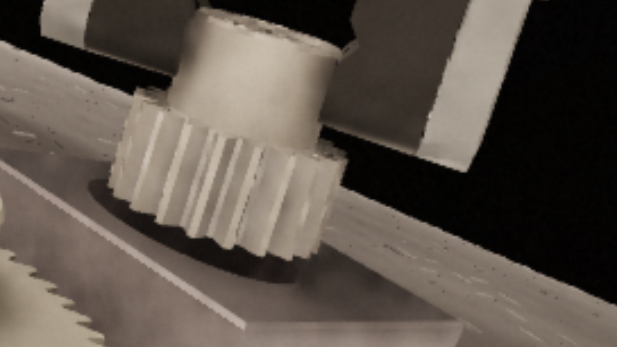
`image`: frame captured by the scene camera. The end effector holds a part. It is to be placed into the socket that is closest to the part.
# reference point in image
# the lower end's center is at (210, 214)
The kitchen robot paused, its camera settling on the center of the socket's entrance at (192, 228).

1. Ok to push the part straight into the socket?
No. Tilt the part's top 5° to the right, pivoting on its lower end. Move the part 1 mm to the left and 3 mm further from the camera. Then guide it straight in.
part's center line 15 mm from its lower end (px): (253, 80)
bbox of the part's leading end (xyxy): [107, 174, 316, 260]
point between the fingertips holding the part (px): (246, 105)
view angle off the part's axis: 76°
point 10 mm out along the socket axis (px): (228, 144)
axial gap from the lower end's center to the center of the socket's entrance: 3 mm
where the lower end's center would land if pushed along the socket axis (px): (200, 238)
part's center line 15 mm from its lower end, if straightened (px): (266, 84)
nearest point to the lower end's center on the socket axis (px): (202, 205)
